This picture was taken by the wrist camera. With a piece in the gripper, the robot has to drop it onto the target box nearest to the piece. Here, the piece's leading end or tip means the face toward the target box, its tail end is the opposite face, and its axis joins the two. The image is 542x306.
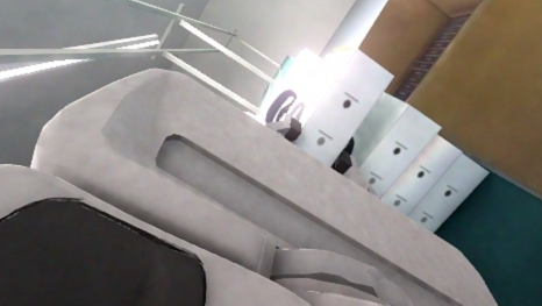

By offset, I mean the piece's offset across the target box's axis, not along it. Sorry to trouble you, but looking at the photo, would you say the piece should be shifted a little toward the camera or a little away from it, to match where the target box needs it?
away

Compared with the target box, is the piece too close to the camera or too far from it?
Too close

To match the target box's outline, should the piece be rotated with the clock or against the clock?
with
